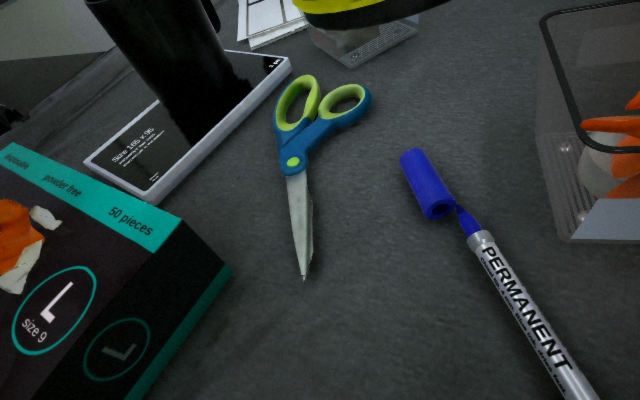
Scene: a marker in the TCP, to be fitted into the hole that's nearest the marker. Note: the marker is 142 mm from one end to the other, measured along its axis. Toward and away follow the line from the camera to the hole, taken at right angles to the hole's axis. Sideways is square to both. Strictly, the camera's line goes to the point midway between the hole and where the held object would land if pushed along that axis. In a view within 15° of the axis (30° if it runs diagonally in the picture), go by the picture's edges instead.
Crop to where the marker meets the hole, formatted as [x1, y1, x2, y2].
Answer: [400, 150, 500, 250]
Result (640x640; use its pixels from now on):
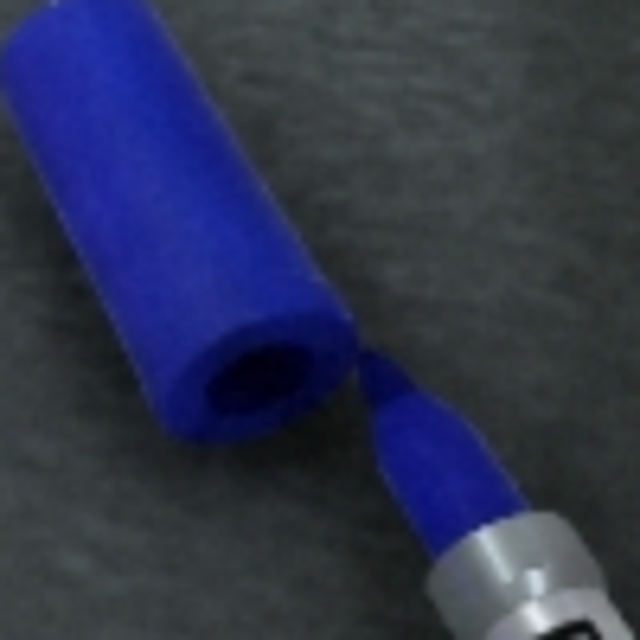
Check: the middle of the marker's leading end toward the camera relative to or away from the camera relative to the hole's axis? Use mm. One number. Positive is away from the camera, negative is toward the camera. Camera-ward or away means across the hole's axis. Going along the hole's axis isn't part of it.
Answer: -0.3
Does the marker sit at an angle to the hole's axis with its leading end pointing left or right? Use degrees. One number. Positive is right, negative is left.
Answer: -2
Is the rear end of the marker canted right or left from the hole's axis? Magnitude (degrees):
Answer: 2 deg right
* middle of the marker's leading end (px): (364, 353)
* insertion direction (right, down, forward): [-0.20, -0.74, 0.64]
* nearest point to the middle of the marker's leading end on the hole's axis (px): (271, 402)
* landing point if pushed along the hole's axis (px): (351, 332)
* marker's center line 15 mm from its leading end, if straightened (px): (444, 488)
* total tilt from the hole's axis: 2 deg
